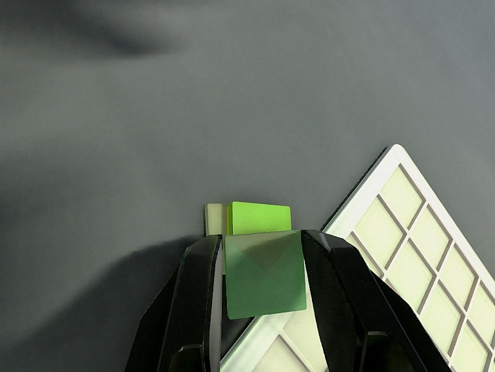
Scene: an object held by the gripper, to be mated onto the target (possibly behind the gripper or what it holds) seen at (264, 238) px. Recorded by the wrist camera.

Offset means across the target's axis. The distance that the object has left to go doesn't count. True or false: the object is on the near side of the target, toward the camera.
True

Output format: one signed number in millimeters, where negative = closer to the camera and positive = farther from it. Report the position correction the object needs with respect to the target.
7.0

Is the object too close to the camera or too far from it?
Too close

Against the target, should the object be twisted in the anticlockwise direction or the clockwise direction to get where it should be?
clockwise

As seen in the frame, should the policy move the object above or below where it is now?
Above

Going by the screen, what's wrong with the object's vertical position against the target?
It's low

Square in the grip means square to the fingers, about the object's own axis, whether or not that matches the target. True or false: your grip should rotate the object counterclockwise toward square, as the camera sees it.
False

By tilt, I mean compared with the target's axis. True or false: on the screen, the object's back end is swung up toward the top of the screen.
False

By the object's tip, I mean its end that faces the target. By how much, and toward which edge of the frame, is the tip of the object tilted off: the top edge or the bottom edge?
10° toward the top edge

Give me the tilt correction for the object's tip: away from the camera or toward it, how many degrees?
Toward the camera, 19°

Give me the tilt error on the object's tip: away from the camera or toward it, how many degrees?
Away from the camera, 19°
